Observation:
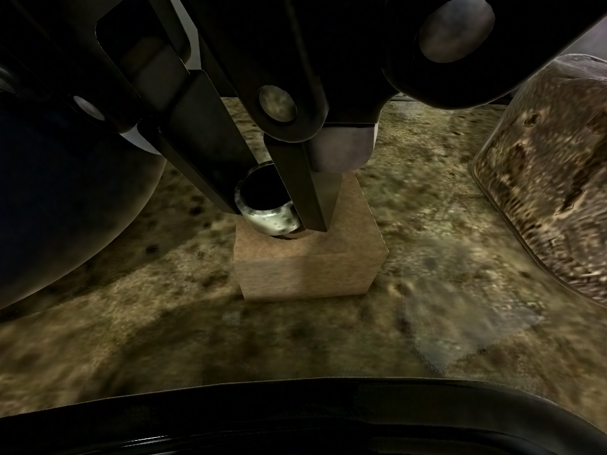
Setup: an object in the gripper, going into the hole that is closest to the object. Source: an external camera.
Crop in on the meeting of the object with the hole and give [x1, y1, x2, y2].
[190, 130, 340, 280]
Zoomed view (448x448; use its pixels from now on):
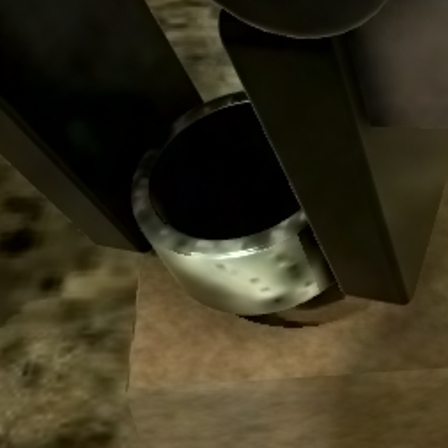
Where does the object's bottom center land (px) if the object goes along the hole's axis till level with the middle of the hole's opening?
(268, 256)
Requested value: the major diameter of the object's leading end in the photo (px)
206 px
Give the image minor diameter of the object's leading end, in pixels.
153 px
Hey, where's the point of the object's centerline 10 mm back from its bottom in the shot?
(241, 170)
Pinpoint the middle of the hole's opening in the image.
(293, 249)
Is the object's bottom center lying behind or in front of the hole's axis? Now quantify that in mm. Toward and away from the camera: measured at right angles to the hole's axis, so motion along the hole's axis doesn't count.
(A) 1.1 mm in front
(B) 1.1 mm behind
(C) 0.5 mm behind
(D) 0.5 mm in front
A
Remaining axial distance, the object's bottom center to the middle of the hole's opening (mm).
4.6 mm
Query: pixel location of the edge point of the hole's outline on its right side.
(393, 248)
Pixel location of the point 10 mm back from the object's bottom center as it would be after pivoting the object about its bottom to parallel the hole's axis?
(264, 159)
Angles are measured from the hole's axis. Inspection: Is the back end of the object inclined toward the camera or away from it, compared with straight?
The back end is inclined 7° toward the camera.
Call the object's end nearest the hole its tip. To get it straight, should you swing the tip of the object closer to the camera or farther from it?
closer
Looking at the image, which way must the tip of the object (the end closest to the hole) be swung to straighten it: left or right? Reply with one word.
left
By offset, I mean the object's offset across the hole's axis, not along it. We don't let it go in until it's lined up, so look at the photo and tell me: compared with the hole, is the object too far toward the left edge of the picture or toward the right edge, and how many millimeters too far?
Toward the left edge, 3.2 mm
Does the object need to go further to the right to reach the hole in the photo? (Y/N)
Y
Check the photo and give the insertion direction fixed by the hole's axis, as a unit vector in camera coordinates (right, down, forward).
[-0.05, 0.67, 0.74]
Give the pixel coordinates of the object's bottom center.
(267, 229)
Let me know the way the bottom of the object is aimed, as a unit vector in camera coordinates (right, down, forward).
[0.19, 0.55, 0.82]
